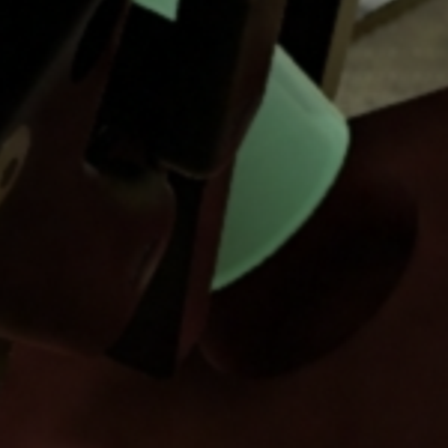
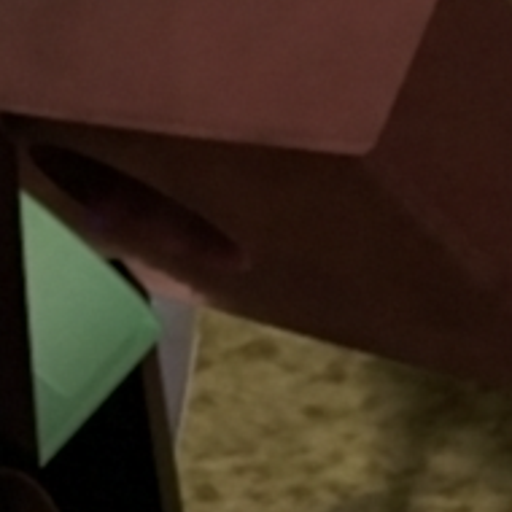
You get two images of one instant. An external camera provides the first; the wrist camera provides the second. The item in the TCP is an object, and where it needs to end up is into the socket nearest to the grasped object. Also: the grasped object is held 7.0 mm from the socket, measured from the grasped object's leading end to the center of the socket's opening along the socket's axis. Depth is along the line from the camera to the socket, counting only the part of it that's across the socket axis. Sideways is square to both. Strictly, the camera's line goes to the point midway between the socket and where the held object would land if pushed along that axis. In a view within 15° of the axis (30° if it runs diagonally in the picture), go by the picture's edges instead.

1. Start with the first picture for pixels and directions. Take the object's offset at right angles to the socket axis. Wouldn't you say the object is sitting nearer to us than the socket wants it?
No
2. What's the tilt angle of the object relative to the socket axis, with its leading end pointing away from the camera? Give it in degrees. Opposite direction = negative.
-13
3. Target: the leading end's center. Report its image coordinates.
(254,205)
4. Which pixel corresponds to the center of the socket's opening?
(304,266)
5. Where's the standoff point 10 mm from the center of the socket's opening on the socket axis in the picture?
(244,205)
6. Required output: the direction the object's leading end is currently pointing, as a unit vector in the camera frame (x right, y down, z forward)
[0.57, 0.63, 0.53]
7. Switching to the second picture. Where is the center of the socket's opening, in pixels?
(136,211)
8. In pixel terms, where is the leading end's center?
(76,252)
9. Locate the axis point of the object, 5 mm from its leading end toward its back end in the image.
(43,287)
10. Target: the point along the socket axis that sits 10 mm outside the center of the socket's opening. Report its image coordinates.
(89,293)
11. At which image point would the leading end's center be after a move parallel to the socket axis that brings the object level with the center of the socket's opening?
(109,195)
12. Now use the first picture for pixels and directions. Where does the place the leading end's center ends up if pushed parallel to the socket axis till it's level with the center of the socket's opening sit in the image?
(295,247)
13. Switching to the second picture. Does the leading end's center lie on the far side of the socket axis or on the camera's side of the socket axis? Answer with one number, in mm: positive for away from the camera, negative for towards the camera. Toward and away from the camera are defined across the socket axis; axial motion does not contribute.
0
